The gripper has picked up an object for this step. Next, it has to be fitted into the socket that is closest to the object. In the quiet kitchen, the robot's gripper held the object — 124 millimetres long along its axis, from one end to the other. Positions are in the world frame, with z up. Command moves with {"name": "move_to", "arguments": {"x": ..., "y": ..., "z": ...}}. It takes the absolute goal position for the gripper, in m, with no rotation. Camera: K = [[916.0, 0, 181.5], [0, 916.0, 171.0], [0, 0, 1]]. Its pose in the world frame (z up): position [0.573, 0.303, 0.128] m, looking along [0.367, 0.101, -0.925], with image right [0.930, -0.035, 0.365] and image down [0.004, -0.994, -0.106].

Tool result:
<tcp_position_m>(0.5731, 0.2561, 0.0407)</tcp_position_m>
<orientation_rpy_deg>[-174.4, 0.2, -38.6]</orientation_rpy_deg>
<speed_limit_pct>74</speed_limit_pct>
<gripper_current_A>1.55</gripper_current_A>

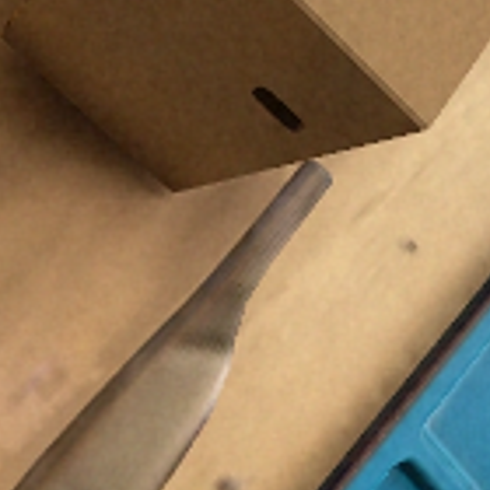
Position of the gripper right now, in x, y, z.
(0.5731, 0.2561, 0.0407)
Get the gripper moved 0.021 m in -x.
{"name": "move_to", "arguments": {"x": 0.5521, "y": 0.2561, "z": 0.0407}}
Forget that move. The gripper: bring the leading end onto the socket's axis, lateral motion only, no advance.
{"name": "move_to", "arguments": {"x": 0.5690, "y": 0.2597, "z": 0.0353}}
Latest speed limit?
74%
